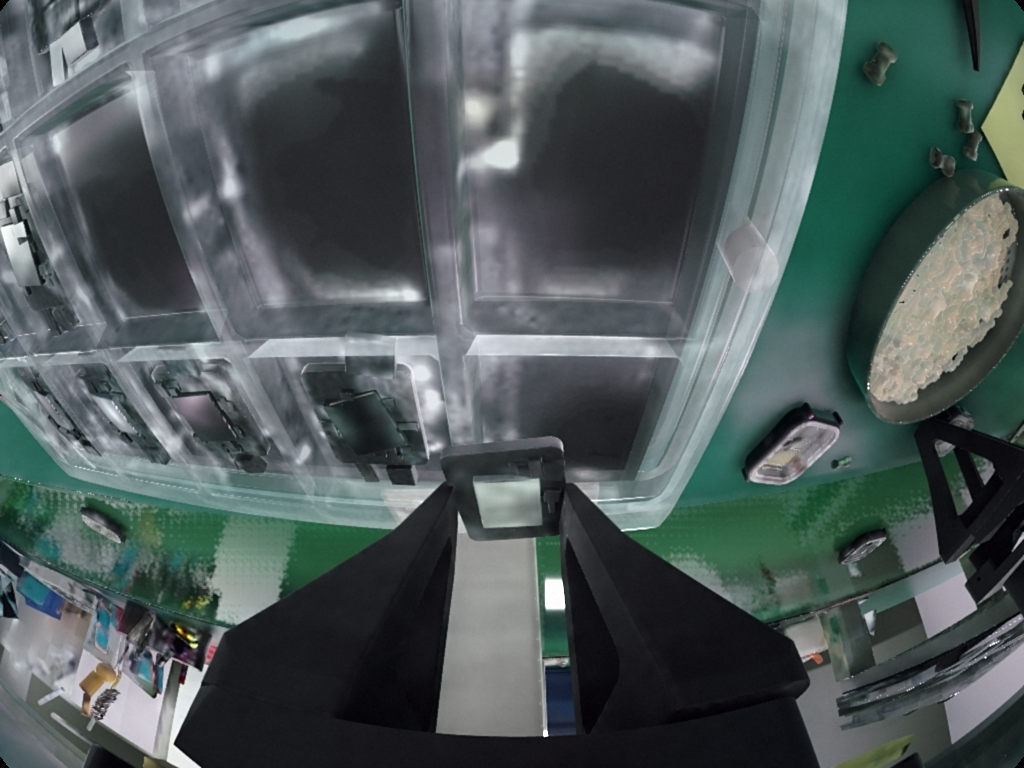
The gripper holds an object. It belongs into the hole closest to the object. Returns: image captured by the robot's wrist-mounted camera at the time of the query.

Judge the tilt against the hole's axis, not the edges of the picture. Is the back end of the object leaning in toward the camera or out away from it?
toward
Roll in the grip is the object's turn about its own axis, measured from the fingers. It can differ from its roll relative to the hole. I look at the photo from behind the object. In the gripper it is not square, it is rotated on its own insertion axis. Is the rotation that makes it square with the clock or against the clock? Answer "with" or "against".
with
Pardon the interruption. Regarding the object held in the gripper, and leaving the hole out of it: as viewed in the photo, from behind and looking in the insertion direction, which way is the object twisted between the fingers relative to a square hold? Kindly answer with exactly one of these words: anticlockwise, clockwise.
anticlockwise
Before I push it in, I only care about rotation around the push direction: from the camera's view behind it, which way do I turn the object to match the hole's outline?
Clockwise
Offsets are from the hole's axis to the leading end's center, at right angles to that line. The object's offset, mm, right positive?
-14.6 mm
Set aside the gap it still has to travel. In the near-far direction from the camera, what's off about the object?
It's too far from the camera.
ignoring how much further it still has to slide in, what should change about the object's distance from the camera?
make it closer
